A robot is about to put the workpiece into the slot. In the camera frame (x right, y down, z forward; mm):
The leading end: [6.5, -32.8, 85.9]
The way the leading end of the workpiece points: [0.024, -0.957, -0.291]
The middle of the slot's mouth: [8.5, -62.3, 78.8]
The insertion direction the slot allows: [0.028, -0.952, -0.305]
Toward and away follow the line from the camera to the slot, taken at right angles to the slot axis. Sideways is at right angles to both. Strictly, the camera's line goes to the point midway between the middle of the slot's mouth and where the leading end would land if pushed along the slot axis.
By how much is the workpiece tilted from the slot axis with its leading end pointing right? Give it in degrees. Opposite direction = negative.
0

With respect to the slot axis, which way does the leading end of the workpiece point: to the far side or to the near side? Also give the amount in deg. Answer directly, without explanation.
far side, 1 degree

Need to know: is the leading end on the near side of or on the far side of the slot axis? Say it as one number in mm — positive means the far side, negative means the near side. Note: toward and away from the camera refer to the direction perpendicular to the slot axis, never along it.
-2

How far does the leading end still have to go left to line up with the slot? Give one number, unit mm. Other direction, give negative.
-1
